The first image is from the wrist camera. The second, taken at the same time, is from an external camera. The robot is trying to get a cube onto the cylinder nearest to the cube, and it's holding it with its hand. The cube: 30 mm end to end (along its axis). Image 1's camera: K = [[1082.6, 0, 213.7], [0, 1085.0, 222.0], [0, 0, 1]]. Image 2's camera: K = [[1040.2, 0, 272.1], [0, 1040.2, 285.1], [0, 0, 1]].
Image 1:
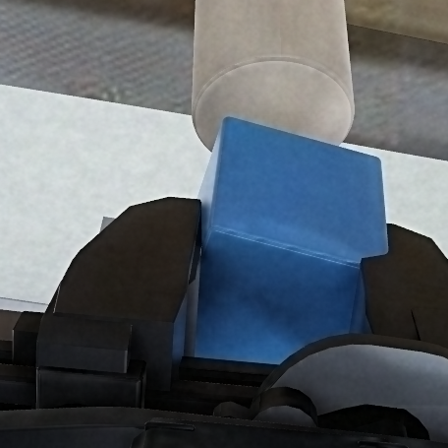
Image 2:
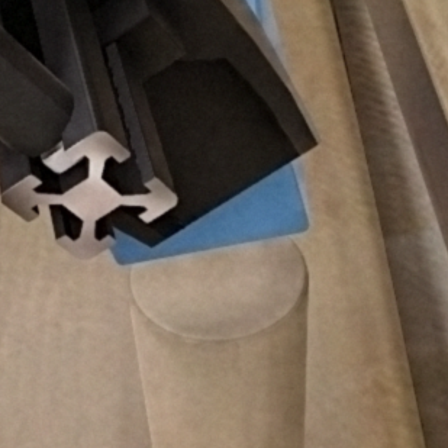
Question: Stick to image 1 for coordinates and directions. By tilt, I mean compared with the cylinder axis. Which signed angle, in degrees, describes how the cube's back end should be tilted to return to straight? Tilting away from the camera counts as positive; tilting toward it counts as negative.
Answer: +13.6°
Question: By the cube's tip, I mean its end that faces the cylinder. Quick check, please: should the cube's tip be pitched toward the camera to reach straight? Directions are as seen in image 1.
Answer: Yes
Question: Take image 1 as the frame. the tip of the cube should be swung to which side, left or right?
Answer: left
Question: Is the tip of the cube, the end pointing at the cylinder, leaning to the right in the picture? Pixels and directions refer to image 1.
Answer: Yes
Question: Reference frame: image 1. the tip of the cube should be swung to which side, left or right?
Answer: left
